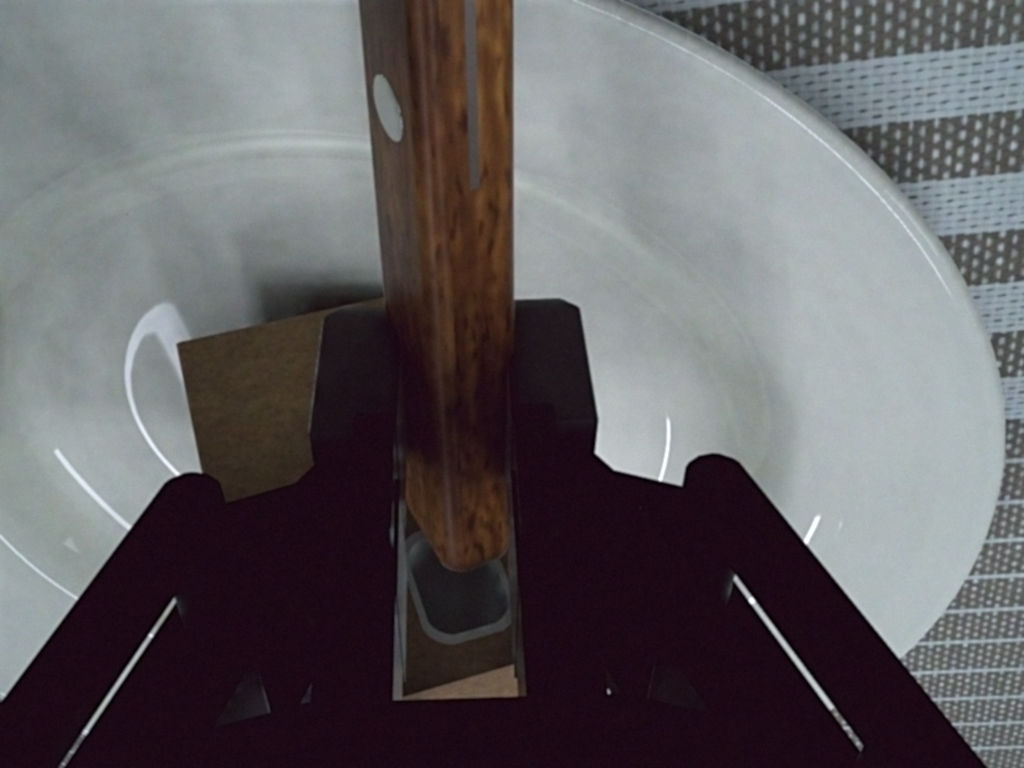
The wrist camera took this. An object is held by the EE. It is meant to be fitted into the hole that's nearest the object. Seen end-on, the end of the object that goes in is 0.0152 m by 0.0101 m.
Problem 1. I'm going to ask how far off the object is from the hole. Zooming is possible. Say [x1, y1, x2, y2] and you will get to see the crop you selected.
[280, 150, 860, 730]
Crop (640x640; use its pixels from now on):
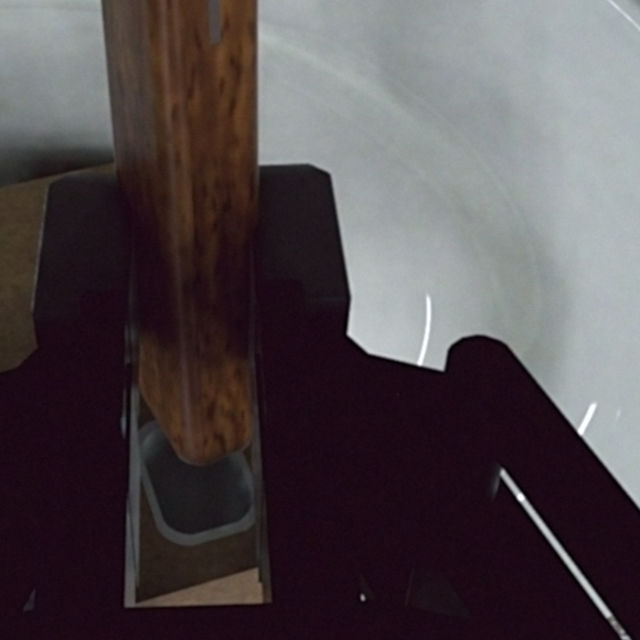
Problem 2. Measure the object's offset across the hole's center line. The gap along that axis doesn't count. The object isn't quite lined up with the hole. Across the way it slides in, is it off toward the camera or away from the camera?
toward
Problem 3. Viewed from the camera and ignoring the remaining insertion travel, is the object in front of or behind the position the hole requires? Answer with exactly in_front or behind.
in_front
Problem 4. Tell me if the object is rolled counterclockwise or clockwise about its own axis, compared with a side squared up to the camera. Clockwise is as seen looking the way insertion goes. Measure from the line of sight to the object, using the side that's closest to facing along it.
counterclockwise
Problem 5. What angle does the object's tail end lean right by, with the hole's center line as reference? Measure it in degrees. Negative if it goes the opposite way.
0
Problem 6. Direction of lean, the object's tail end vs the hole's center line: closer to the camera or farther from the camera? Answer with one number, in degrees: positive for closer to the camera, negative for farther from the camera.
0
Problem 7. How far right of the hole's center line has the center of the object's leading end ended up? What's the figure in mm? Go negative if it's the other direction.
0.4
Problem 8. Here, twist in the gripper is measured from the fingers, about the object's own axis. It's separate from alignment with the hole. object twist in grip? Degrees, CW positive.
-25°
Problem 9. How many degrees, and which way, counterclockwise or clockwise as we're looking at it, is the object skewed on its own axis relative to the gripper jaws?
25 degrees counterclockwise
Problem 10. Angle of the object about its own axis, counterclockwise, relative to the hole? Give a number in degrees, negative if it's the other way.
10
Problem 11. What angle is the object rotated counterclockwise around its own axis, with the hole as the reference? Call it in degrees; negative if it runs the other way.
10
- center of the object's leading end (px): (196, 420)
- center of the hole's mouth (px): (195, 474)
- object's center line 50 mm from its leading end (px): (182, 71)
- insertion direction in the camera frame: [0.00, 0.69, 0.72]
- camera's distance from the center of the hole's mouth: 16.3 cm
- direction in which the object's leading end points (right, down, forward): [-0.01, 0.69, 0.73]
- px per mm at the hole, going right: 8.2
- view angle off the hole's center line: 35 degrees
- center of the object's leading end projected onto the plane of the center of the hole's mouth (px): (199, 487)
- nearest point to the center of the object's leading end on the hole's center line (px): (192, 406)
